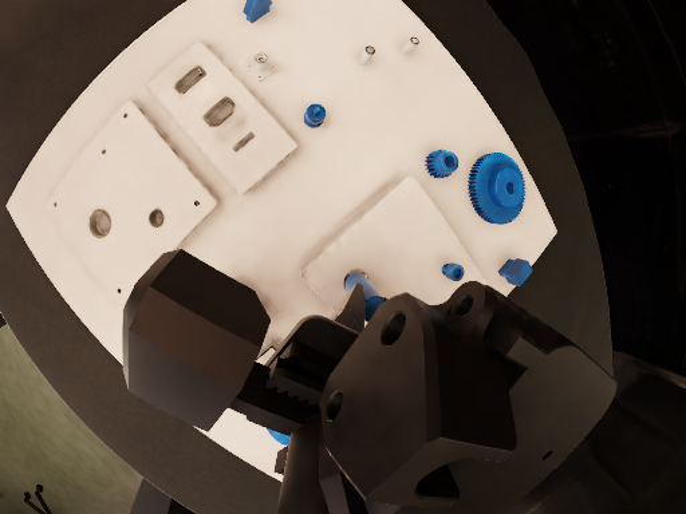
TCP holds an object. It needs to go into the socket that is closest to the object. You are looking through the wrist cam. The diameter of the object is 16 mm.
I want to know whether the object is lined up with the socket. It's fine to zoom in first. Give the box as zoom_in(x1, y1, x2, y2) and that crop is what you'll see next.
zoom_in(280, 220, 420, 360)
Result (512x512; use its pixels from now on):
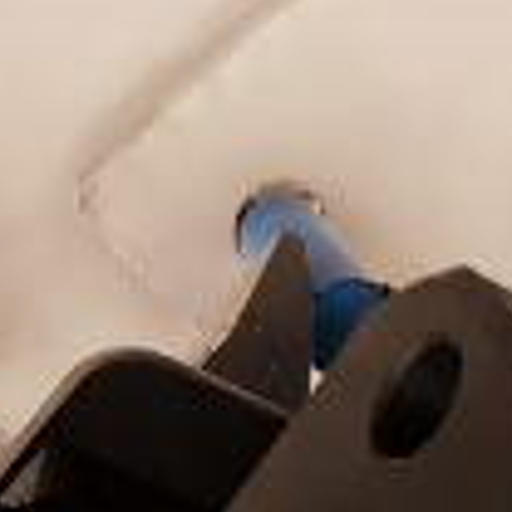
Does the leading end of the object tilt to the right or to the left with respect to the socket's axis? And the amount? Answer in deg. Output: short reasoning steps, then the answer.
Leading end at [280, 233]
30 mm back along its center line: [318, 287]
If it were straight, that would be at [326, 277]
The difference has a component of 8.2 px to the left
At about 5.91 px/mm, that's 8.2 / 5.91 = 1.4 mm
Its tail end leans asin(1.4 / 30) = 3° that way, so its leading end points to the right
=> 3° right
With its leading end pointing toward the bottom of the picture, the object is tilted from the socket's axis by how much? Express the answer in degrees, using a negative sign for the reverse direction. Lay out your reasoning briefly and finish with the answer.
Leading end at [280, 233]
30 mm back along its center line: [318, 287]
If it were straight, that would be at [326, 277]
The difference has a component of 9.9 px toward the bottom of the picture
At about 5.83 px/mm, that's 9.9 / 5.83 = 1.7 mm
Its tail end leans asin(1.7 / 30) = 3° that way, so its leading end points toward the top of the picture
=> -3
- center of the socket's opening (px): [279, 228]
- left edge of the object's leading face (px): [238, 235]
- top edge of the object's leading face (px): [281, 193]
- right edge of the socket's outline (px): [323, 226]
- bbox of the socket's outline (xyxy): [235, 184, 322, 272]
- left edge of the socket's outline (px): [234, 231]
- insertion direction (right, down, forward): [-0.21, -0.15, 0.97]
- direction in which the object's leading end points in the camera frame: [-0.16, -0.21, 0.96]
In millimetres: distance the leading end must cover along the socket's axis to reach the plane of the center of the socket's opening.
Can't tell exactly from this far: about 0 to 21 mm. A closer look would settle it.
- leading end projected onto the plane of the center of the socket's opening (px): [278, 232]
